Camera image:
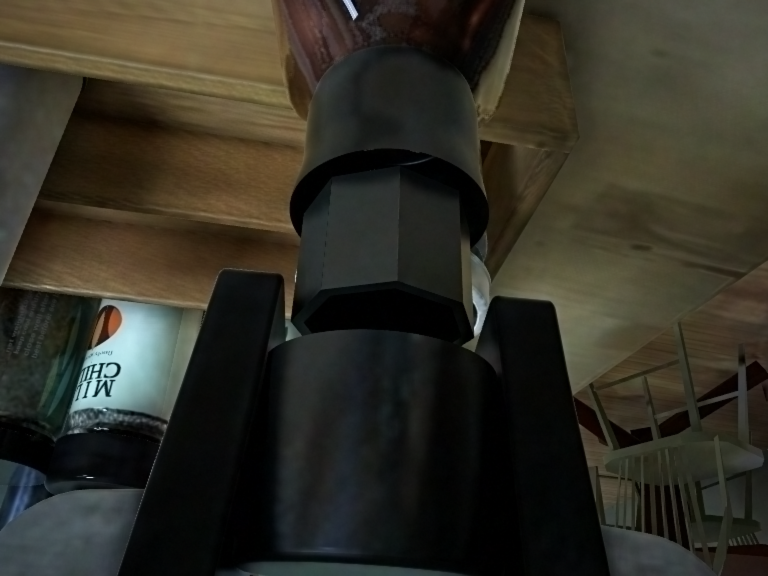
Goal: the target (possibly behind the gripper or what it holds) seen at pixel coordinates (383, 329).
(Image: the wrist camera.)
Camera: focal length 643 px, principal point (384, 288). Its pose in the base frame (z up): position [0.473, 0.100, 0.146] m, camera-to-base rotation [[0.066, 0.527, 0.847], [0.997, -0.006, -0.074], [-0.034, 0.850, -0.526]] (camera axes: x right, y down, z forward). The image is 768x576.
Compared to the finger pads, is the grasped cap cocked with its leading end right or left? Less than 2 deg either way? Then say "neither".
neither
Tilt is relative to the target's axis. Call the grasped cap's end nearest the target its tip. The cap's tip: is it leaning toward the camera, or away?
toward
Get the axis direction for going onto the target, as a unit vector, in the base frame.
[0.00, 0.00, -1.00]
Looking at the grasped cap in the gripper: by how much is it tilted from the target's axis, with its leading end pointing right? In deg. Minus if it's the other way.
+1
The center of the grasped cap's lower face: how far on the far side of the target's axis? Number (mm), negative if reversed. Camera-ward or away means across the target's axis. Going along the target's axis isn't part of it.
-1
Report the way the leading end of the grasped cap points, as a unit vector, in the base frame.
[-0.06, 0.03, -1.00]
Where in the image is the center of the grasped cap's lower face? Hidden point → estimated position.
(379, 378)
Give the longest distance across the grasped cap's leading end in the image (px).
236 px
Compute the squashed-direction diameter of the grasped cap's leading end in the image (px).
84 px
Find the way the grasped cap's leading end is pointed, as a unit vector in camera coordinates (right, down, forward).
[0.06, -0.88, 0.47]
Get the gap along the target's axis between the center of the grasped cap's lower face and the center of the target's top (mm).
6 mm
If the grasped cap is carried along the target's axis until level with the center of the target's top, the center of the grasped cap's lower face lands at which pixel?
(381, 327)
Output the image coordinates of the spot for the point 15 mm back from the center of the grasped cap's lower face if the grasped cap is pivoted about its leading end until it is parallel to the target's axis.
(373, 518)
